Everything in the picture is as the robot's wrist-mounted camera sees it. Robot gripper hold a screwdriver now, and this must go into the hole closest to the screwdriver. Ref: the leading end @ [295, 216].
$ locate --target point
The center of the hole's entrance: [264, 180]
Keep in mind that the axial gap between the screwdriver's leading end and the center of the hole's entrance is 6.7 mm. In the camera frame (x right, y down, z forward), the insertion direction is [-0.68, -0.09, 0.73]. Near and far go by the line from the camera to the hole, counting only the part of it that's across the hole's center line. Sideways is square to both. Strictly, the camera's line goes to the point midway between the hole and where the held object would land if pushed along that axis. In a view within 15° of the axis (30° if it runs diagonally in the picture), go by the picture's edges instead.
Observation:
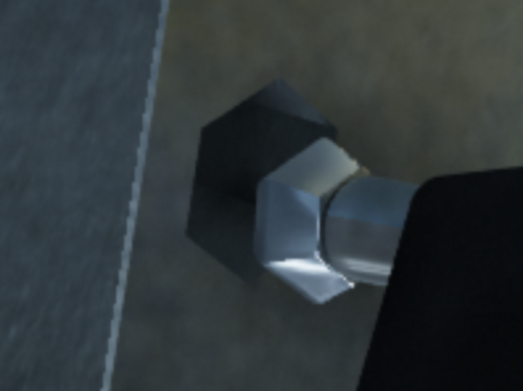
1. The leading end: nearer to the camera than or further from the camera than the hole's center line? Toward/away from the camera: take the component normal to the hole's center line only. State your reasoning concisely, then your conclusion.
Leading end at [295, 216], hole at [264, 180]
Gap along the axis ≈ 6.7 mm
Pushed straight in, it lands at [237, 194]
Its miss has a component of 20.5 px nearer to the camera
Scale that way ≈ 8.94 px/mm
Offset = 20.5 / 8.94 = 2.3 mm
Final answer: nearer

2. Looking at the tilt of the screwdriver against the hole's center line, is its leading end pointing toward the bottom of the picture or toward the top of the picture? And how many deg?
6 degrees down

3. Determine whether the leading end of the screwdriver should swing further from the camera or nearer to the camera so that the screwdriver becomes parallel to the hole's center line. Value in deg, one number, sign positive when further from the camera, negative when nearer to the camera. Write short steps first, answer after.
Leading end at [295, 216]
10 mm back along its center line: [380, 231]
If it were straight, that would be at [389, 249]
The difference has a component of 12.5 px nearer to the camera
At about 9.11 px/mm, that's 12.5 / 9.11 = 1.4 mm
Its tail end leans asin(1.4 / 10) = 8° that way, so its leading end points further from the camera
Final answer: -8

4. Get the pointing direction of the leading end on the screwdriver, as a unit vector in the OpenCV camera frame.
[-0.62, 0.06, 0.78]

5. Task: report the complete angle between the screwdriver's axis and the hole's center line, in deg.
10
